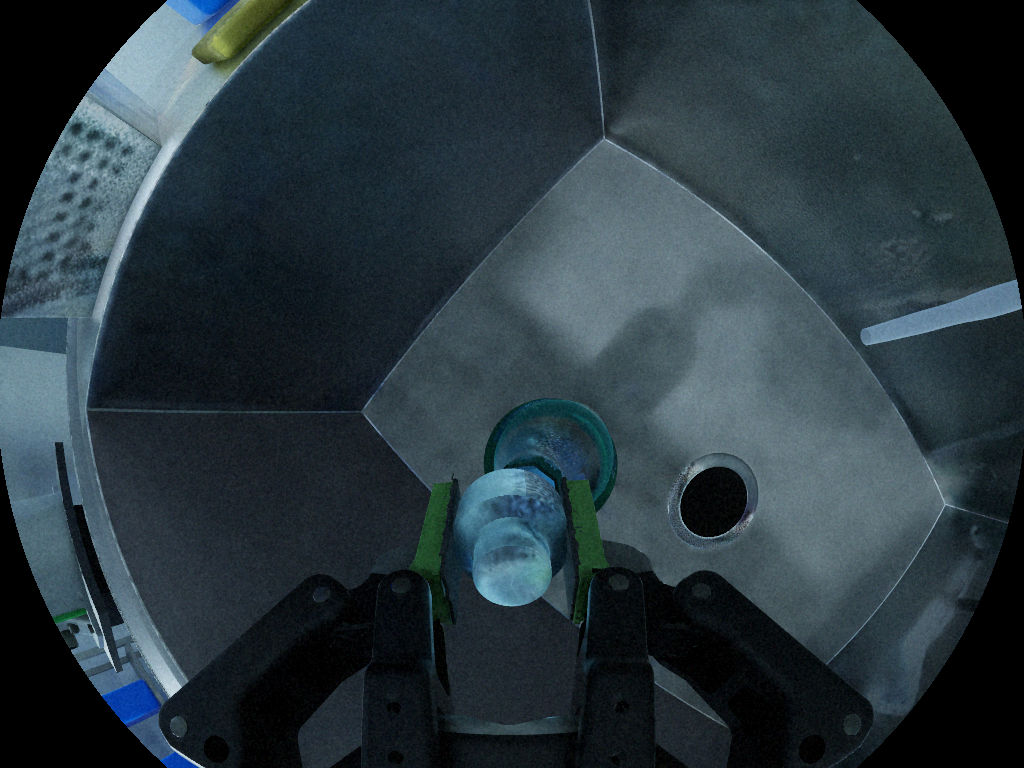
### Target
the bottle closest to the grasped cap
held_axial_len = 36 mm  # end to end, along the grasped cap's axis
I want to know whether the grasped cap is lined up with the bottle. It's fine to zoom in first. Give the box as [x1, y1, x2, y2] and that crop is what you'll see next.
[390, 450, 580, 640]
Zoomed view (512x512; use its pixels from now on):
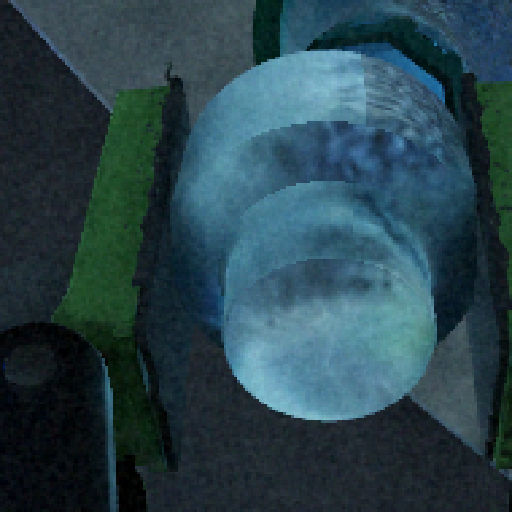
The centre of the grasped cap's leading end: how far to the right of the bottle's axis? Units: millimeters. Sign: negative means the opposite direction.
0.2
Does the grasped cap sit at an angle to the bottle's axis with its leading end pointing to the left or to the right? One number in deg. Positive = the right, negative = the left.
-14
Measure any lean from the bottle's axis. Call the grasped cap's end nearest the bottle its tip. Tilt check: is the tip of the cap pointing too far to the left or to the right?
left
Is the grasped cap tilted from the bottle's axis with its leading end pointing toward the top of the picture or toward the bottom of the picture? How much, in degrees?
Up, 8°
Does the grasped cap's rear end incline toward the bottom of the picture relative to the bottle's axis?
Yes
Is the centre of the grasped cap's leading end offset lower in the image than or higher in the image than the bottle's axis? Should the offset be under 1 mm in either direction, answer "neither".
neither
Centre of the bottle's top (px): (364, 126)
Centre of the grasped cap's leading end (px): (325, 179)
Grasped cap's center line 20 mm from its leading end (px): (327, 261)
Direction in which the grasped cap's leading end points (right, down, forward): [-0.01, -0.08, 1.00]
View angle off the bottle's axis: 18°
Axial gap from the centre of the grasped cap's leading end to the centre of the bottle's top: 24.5 mm
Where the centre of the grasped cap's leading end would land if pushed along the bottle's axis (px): (365, 129)
